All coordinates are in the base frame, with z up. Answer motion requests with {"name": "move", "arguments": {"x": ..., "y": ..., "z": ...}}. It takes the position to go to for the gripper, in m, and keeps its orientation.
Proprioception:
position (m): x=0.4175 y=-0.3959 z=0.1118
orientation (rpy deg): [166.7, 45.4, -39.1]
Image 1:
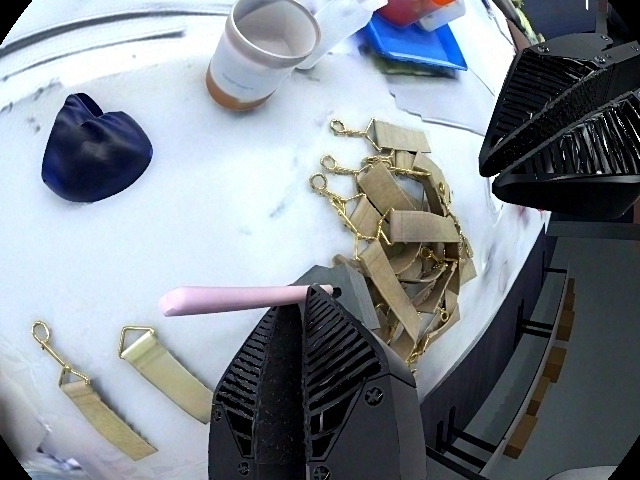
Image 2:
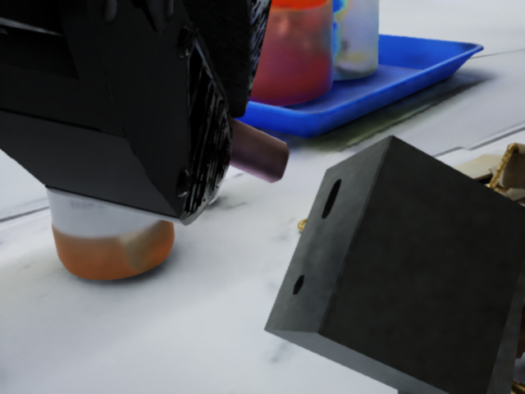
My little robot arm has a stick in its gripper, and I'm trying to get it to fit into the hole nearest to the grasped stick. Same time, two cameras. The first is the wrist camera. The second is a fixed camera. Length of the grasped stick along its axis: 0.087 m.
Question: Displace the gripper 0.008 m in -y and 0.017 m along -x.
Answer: {"name": "move", "arguments": {"x": 0.4005, "y": -0.4039, "z": 0.1118}}

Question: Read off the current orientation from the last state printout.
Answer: [166.7, 45.4, -39.1]
